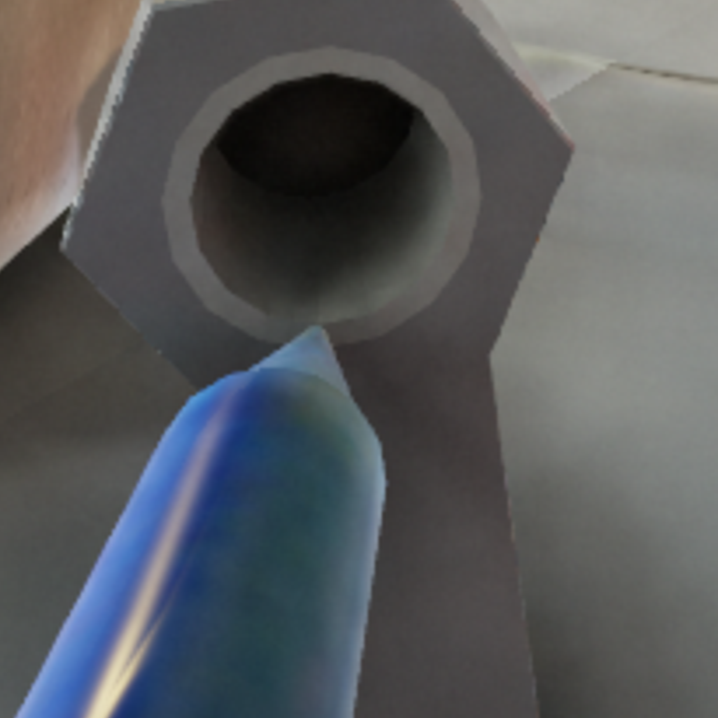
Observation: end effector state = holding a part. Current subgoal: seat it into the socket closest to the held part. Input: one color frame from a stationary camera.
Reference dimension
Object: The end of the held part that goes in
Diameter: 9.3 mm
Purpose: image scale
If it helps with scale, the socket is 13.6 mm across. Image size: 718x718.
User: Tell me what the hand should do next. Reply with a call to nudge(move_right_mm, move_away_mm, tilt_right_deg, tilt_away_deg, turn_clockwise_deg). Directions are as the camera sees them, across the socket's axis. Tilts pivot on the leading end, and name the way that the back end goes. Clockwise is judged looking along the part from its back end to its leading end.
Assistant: nudge(1.2, -7.0, 7, 8, 0)
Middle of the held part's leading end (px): [316, 337]
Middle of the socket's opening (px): [324, 200]
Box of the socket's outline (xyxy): [189, 72, 455, 324]
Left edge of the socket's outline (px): [190, 218]
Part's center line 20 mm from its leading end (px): [266, 500]
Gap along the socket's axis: 1.2 mm
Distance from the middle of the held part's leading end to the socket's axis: 7.1 mm
